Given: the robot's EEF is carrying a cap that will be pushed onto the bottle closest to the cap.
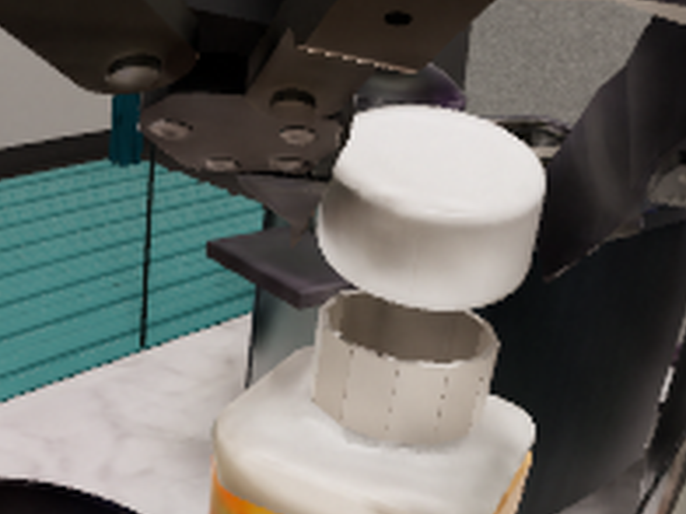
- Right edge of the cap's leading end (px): [529, 267]
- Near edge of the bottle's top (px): [402, 363]
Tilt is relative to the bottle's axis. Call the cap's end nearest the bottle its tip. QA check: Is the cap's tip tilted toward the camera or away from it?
The tip is tilted 15° away from the camera.
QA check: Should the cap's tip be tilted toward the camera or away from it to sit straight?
The tip should be tilted 15° toward the camera.
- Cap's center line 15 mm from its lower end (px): [435, 181]
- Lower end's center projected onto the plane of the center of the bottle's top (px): [409, 324]
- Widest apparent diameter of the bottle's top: 181 px
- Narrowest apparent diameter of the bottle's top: 73 px
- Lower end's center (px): [423, 246]
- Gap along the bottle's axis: 17.0 mm
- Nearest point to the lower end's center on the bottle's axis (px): [423, 246]
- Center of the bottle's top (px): [409, 324]
